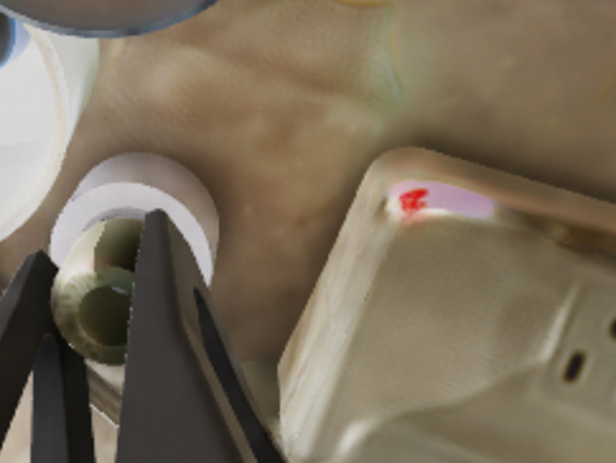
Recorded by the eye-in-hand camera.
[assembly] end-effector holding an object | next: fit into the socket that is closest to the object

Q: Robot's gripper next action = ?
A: Move the object 0.0157 m further from the camera. Then push it straight in.
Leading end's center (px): [127, 267]
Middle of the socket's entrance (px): [129, 260]
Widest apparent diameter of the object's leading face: 112 px
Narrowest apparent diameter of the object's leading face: 101 px
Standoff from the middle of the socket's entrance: 0.0290 m
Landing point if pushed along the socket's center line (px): [151, 205]
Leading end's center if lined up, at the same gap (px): [102, 330]
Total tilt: 1°
